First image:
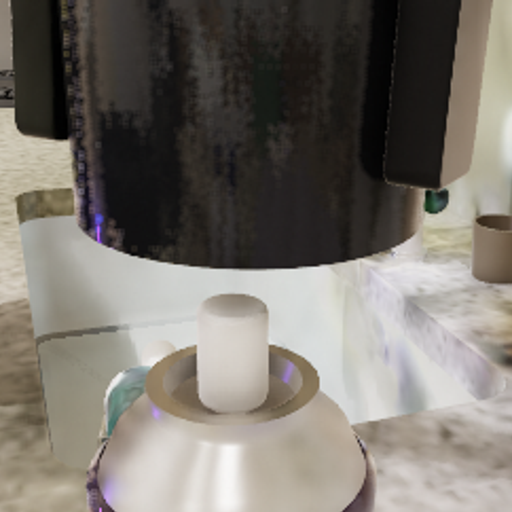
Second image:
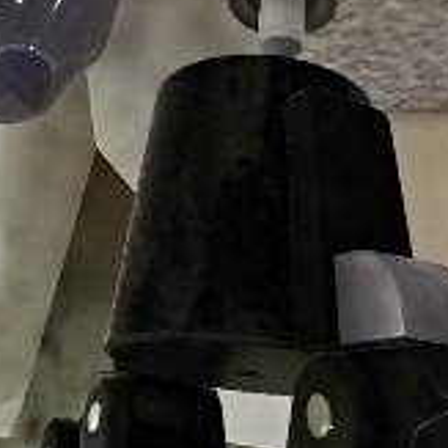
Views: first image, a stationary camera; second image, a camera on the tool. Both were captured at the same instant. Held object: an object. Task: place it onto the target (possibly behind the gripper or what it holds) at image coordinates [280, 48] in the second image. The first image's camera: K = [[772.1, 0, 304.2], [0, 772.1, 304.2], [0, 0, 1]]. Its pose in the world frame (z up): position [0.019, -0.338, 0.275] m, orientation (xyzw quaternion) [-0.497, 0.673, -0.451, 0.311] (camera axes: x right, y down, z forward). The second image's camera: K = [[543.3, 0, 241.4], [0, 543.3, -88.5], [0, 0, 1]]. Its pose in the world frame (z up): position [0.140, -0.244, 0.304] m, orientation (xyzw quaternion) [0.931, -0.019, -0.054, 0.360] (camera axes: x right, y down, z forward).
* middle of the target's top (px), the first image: (232, 304)
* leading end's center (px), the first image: (251, 209)
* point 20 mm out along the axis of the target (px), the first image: (231, 186)
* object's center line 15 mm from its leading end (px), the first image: (251, 110)
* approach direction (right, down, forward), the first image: [-0.03, 0.92, 0.40]
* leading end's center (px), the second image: (263, 115)
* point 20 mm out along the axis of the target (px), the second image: (277, 122)
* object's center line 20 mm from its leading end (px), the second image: (258, 204)
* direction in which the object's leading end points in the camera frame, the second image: [0.09, -0.67, 0.74]
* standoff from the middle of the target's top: 17 mm
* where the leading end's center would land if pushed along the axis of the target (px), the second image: (267, 53)
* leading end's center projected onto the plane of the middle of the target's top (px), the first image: (251, 311)

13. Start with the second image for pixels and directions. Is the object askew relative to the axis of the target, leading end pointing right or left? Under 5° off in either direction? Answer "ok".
ok

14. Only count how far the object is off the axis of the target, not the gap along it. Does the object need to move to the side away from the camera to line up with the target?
No

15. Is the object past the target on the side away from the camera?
Yes
